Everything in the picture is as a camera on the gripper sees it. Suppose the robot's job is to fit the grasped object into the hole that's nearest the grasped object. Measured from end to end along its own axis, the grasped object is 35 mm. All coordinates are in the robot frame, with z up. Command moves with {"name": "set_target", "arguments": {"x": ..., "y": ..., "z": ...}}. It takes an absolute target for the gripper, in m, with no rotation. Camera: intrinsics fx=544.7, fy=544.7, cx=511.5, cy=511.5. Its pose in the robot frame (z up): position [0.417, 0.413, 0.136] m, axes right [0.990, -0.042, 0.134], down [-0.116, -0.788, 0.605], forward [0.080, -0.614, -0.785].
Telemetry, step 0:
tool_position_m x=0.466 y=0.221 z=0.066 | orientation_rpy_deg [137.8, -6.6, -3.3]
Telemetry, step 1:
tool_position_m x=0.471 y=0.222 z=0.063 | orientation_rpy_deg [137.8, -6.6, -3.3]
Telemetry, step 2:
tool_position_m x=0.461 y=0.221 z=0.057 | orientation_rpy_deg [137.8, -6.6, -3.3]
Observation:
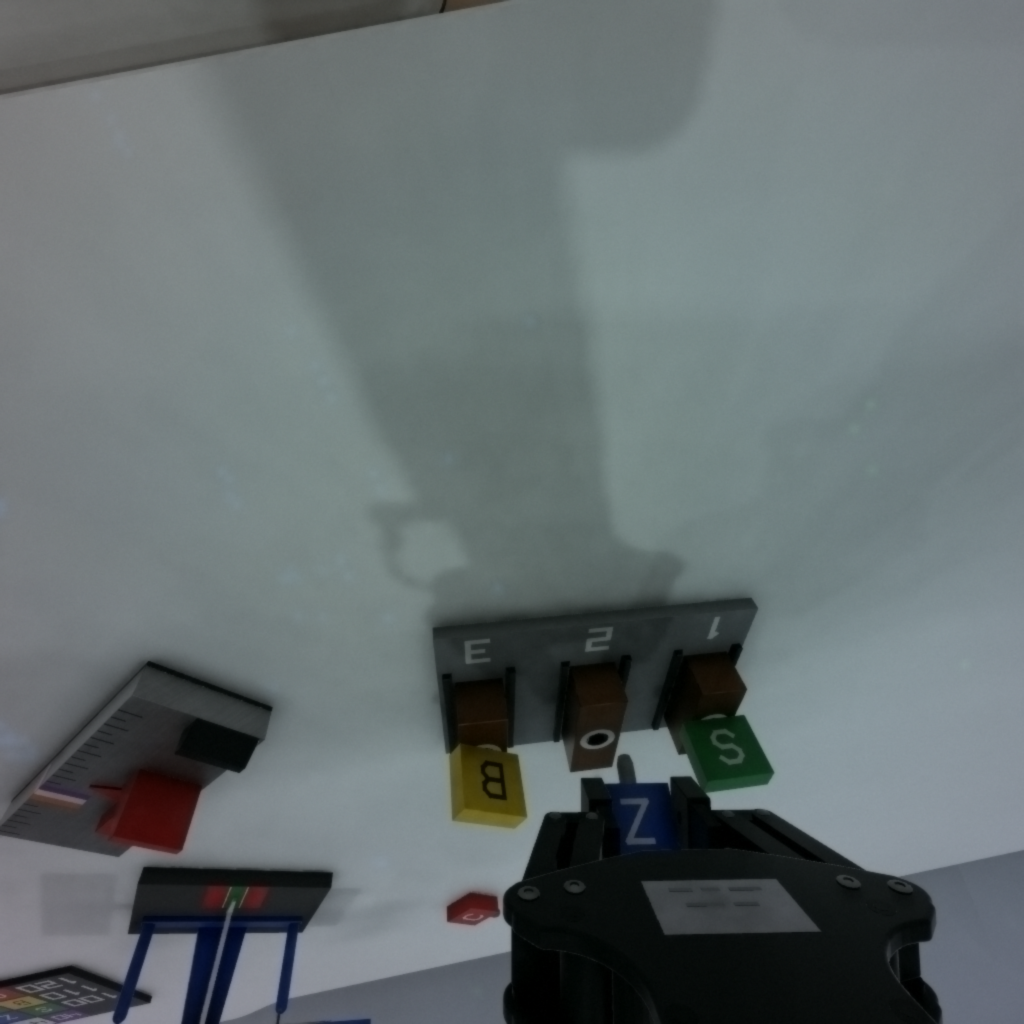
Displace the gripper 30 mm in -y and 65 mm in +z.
{"name": "set_target", "arguments": {"x": 0.461, "y": 0.191, "z": 0.122}}
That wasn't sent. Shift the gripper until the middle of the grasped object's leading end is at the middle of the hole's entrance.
{"name": "set_target", "arguments": {"x": 0.455, "y": 0.212, "z": 0.044}}
